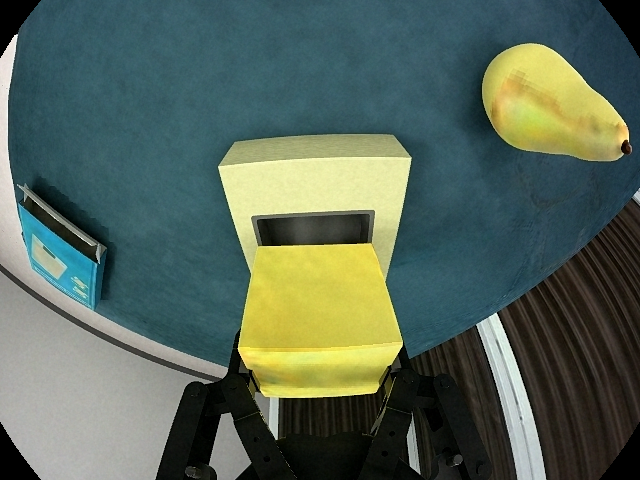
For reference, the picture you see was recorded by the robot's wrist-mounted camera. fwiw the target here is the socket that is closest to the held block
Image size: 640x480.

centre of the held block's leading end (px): (316, 282)
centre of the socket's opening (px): (315, 256)
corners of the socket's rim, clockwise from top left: (255, 218), (371, 213), (361, 283), (273, 287)
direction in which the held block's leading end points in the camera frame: [-0.04, -0.62, 0.78]
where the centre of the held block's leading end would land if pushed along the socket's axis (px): (315, 263)
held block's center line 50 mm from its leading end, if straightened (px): (318, 349)
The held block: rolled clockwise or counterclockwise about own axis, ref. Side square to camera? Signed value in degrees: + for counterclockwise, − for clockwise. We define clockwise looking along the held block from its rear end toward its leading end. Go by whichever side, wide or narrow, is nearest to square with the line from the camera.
-1
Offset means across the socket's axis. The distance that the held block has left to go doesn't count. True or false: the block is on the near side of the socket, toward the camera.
False
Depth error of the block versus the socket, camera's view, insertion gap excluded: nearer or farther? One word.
farther
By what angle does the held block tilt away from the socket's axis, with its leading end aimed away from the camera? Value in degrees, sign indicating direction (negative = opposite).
4
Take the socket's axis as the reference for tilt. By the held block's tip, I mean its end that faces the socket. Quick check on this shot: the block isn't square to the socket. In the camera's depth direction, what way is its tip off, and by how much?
Away from the camera, 4°
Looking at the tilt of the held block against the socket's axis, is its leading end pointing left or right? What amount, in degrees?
0°
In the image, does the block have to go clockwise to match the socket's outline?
No.
